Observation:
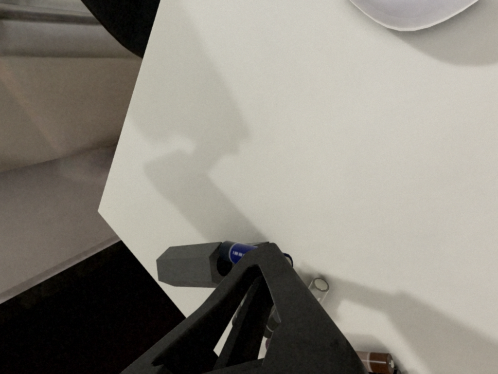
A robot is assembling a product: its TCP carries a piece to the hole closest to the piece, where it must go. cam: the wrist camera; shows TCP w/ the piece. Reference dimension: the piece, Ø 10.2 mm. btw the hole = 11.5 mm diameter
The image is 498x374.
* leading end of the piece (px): [226, 249]
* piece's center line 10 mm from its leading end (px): [237, 252]
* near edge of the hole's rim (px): [216, 265]
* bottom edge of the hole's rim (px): [225, 276]
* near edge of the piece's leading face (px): [217, 249]
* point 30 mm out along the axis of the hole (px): [271, 263]
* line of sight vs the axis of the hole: 46°
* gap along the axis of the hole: 3.2 mm
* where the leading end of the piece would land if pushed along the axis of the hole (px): [221, 250]
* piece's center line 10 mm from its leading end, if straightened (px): [240, 248]
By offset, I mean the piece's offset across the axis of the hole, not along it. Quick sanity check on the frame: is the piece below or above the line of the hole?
Above
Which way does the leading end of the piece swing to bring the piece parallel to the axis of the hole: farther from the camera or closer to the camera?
closer
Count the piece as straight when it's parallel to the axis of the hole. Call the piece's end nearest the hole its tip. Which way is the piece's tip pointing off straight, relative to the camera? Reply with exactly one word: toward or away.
away
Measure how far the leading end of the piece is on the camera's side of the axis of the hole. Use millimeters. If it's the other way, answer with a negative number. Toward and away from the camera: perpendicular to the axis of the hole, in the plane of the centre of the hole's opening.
+1.7
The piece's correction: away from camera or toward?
Away from the camera.
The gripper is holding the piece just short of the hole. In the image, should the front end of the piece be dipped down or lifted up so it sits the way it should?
down
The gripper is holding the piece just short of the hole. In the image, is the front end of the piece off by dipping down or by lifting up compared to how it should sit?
up
